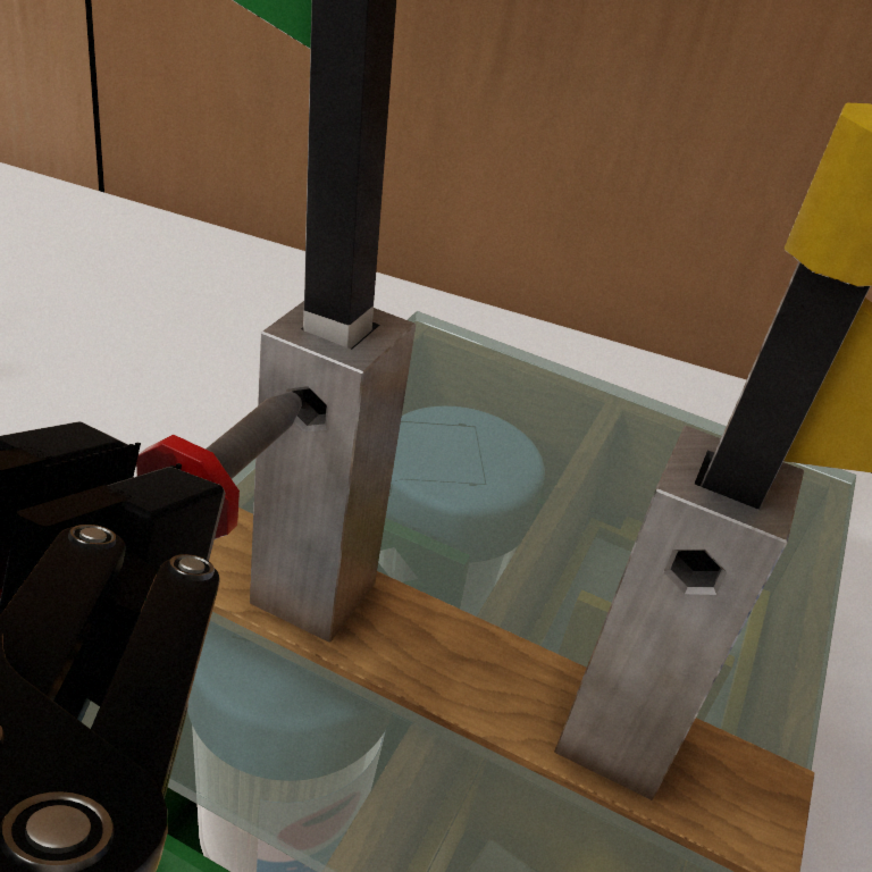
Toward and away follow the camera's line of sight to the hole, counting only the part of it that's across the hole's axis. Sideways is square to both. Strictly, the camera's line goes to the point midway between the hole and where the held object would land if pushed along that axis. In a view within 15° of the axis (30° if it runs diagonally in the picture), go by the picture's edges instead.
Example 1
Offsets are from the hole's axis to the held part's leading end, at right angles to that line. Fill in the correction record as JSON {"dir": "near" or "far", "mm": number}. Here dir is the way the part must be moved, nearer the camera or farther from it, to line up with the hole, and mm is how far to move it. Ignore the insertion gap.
{"dir": "far", "mm": 4}
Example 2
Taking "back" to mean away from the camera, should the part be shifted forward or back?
back
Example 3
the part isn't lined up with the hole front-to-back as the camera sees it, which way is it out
forward, toward the camera
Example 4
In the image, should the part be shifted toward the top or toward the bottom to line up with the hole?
Toward the bottom
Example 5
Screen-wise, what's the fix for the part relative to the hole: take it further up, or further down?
Take it further down on the screen.
